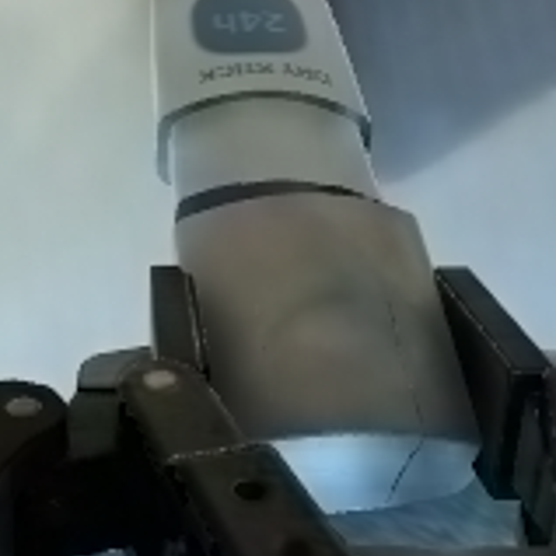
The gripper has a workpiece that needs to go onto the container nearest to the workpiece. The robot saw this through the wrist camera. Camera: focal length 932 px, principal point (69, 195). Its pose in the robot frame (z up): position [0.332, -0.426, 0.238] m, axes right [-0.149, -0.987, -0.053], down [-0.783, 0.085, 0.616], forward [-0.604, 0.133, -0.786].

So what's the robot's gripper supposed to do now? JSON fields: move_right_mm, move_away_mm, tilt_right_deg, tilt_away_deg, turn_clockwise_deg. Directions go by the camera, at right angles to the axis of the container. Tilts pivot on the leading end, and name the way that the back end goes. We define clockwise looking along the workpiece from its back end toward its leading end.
{"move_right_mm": -1.8, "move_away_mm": -0.1, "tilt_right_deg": 1, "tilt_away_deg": -11, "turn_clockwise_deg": 0}

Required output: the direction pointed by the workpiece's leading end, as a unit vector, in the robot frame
[0.19, 0.01, -0.98]

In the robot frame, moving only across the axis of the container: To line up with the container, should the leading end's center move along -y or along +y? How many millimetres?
1.8 mm +y

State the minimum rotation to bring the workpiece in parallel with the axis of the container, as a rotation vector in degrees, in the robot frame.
[-1, 11, 0]
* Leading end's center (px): (289, 245)
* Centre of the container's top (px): (277, 232)
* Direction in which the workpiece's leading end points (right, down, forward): [0.01, -0.75, 0.66]
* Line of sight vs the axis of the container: 41°
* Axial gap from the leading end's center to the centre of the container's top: 4.1 mm
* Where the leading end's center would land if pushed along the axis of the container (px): (287, 231)
